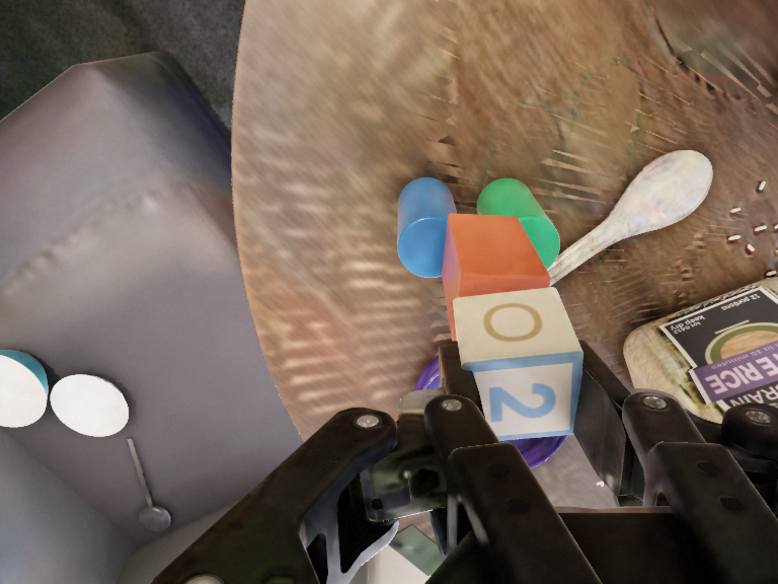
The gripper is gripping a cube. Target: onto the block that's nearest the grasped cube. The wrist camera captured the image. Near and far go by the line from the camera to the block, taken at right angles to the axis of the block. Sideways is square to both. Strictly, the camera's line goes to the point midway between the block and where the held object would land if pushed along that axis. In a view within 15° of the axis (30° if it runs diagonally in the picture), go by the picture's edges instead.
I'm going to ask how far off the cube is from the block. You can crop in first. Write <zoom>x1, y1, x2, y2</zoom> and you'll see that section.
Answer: <zoom>390, 220, 660, 490</zoom>
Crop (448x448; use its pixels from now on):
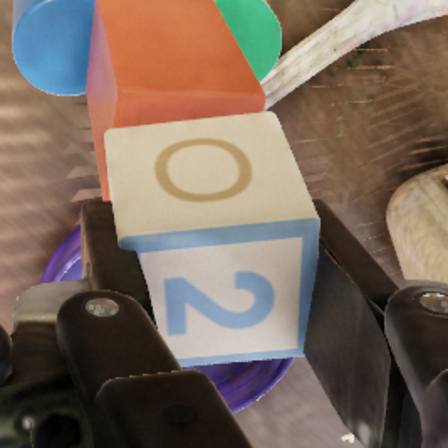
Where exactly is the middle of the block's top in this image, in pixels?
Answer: x=183, y=157
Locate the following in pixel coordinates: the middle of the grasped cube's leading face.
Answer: x=191, y=184
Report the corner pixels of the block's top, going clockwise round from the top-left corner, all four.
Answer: x=118, y=87, x=270, y=94, x=244, y=222, x=103, y=215
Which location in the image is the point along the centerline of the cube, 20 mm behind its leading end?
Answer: x=209, y=257
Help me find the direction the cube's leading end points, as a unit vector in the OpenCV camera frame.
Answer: [0.02, -0.56, 0.83]
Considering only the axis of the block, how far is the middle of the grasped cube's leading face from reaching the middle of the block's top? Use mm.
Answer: 14.9 mm
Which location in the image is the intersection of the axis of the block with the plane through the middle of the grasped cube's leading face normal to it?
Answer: x=196, y=196
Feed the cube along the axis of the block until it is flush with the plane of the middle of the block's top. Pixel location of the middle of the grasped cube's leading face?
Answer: x=178, y=145
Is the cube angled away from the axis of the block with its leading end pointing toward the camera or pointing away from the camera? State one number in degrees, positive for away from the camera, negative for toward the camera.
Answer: -6
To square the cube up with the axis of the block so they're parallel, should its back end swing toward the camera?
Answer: Yes
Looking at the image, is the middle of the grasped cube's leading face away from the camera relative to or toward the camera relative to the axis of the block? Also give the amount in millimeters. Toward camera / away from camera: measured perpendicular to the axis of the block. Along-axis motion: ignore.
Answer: 2.9 mm toward
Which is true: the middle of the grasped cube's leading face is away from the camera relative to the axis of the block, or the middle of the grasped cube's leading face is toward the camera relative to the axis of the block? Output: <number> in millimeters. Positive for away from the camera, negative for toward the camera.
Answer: -2.9
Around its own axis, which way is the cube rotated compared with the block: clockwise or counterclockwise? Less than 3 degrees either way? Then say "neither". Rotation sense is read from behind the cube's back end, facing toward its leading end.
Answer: Counterclockwise
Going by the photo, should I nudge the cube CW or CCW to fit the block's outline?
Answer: Nudge it 11° CW.
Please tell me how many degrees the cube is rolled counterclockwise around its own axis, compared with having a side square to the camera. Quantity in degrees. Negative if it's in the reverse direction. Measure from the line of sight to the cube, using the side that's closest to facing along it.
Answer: -9
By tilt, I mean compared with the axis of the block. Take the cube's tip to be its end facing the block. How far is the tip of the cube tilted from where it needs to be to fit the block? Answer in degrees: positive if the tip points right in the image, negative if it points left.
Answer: +2°
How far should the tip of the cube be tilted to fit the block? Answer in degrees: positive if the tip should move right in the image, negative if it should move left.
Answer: -2°
